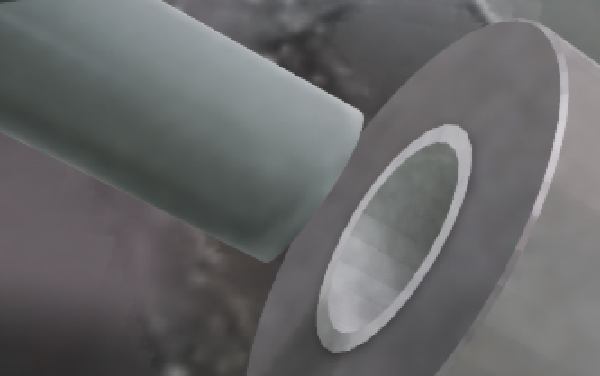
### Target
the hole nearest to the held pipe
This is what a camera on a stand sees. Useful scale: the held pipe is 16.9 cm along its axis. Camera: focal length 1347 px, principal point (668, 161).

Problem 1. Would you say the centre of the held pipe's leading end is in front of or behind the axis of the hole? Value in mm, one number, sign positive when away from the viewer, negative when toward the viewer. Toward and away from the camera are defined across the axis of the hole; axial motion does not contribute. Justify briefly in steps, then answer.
Leading end at (317, 188), hole at (391, 234)
Gap along the axis ≈ 11.7 mm
Pushed straight in, it lands at (395, 232)
Its miss has a component of 2.2 px toward the viewer
Scale that way ≈ 3.02 px/mm
Offset = 2.2 / 3.02 = 0.7 mm
Answer: -0.7

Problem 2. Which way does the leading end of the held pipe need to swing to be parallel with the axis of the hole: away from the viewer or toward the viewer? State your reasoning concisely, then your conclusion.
If it were straight, the held pipe would be seen about 71° from end-on
It's seen about 75° from end-on
Its rear end leans 75 - 71 = 4° away from the viewer, so its leading end points toward the viewer
Answer: Away

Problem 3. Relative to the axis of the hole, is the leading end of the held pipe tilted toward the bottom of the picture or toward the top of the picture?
Up

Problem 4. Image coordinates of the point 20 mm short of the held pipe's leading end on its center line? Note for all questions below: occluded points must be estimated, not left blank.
(164, 109)

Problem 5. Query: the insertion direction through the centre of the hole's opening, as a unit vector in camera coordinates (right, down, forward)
[0.71, 0.49, 0.51]

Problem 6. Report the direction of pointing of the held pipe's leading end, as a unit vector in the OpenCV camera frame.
[0.76, 0.46, 0.45]

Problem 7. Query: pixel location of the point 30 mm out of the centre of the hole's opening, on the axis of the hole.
(180, 115)

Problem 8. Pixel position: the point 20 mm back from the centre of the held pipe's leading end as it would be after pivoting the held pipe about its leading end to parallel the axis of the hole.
(169, 104)

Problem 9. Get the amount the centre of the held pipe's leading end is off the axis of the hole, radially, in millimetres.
0.9
